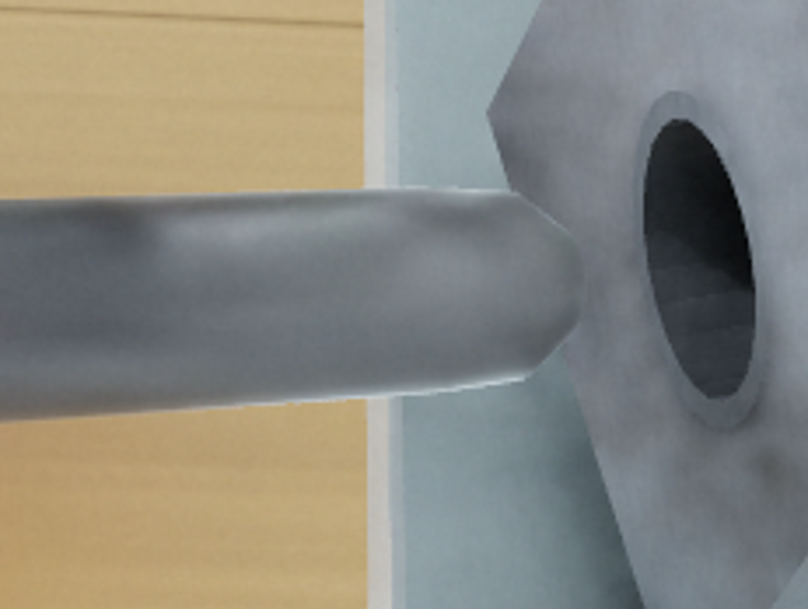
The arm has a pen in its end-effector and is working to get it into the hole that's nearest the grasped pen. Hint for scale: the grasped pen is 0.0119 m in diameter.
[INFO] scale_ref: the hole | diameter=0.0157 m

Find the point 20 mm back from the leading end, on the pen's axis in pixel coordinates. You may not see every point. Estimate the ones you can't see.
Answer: (231,299)

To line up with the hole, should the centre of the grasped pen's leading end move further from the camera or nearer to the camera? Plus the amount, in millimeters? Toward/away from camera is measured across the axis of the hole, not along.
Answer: 1 mm nearer

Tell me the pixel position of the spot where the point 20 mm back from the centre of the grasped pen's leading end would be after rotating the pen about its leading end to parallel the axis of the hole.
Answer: (226,340)

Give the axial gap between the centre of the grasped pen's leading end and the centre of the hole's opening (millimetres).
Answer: 7

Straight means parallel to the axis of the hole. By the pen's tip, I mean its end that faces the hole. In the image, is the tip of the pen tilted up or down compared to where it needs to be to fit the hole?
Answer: down

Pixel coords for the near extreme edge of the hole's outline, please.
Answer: (750,251)

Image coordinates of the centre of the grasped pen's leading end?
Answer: (573,282)

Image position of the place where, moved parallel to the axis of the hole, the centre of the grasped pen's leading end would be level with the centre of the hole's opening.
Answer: (694,262)

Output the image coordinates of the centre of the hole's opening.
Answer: (698,260)

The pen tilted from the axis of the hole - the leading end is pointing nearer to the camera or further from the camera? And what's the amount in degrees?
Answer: 4.5° further
